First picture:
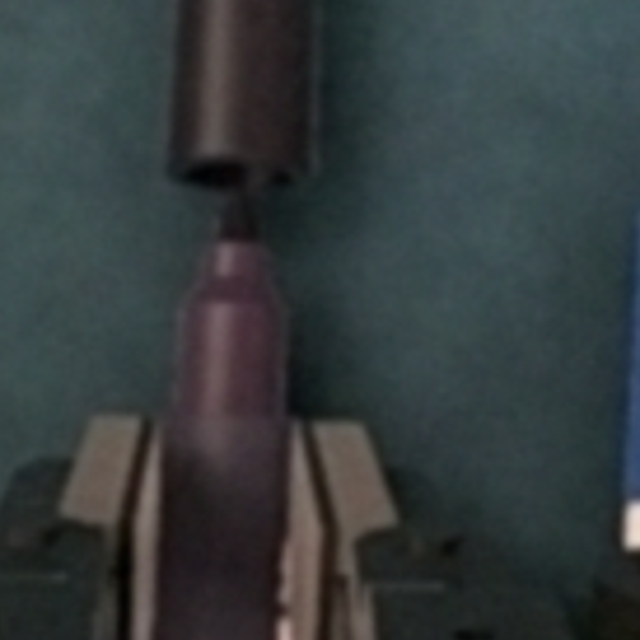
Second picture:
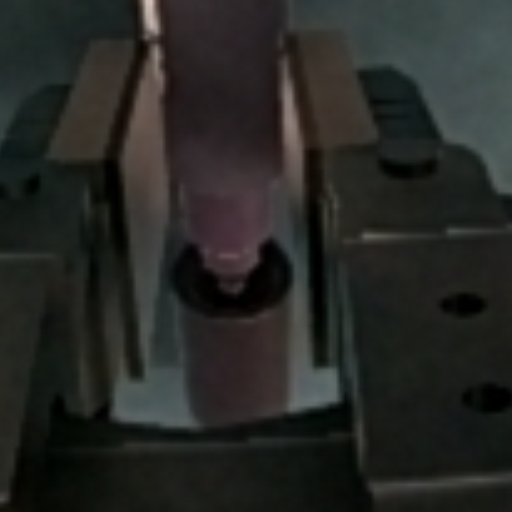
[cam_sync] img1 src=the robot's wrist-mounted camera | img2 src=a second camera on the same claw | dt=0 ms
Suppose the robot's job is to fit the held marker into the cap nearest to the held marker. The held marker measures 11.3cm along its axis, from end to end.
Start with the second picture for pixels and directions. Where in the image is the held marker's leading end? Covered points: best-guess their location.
(232, 290)

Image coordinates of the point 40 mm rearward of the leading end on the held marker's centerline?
(220, 58)

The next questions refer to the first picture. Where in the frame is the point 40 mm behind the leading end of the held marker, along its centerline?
(221, 549)

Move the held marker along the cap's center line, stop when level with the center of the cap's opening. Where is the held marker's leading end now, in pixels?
(239, 165)

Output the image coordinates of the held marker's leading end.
(238, 189)

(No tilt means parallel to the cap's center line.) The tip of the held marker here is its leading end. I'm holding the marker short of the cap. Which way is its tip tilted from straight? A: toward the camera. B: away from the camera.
A

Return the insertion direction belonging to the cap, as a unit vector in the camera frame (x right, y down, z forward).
[0.07, -0.94, 0.32]

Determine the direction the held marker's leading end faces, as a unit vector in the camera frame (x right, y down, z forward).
[0.06, -0.96, 0.27]

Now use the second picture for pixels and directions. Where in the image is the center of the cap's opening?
(232, 272)

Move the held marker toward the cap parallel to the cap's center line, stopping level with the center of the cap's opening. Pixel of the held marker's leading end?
(233, 302)

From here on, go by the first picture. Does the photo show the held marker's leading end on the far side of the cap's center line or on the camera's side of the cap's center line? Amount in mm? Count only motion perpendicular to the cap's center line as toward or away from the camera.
camera's side, 5.5 mm

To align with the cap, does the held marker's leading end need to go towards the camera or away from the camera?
away

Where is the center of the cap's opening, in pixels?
(239, 177)
